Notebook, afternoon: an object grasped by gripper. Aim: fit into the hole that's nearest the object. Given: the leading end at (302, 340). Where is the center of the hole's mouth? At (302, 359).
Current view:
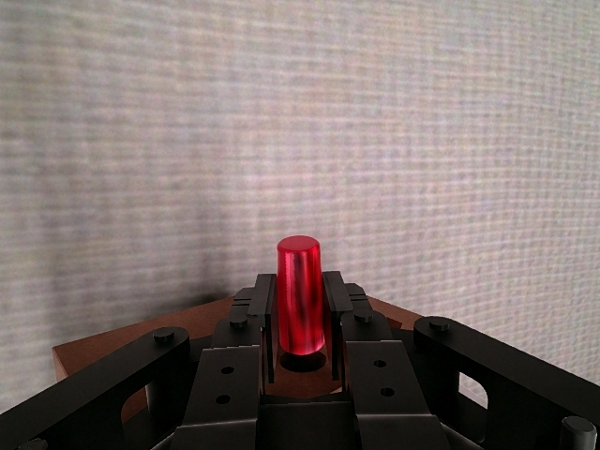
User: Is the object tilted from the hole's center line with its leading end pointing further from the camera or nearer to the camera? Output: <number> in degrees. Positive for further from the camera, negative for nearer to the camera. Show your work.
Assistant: Leading end at (302, 340)
30 mm back along its center line: (299, 271)
If it were straight, that would be at (300, 265)
The difference has a component of 4.4 px nearer to the camera
At about 0.84 px/mm, that's 4.4 / 0.84 = 5.2 mm
Its tail end leans asin(5.2 / 30) = 10° that way, so its leading end points further from the camera
Answer: +10
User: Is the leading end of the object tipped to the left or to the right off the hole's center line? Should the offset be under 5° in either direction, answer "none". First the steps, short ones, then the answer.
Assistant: Leading end at (302, 340)
30 mm back along its center line: (299, 271)
If it were straight, that would be at (300, 265)
The difference has a component of 1.2 px to the left
At about 2.75 px/mm, that's 1.2 / 2.75 = 0.4 mm
Its tail end leans asin(0.4 / 30) = 1° that way, so its leading end points to the right
Answer: none
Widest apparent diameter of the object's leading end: 44 px
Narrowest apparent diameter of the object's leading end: 27 px
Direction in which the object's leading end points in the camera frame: [0.03, 0.93, 0.37]
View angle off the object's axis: 53°
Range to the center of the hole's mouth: 17.1 cm
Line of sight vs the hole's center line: 61°
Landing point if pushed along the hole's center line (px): (302, 356)
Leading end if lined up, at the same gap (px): (302, 343)
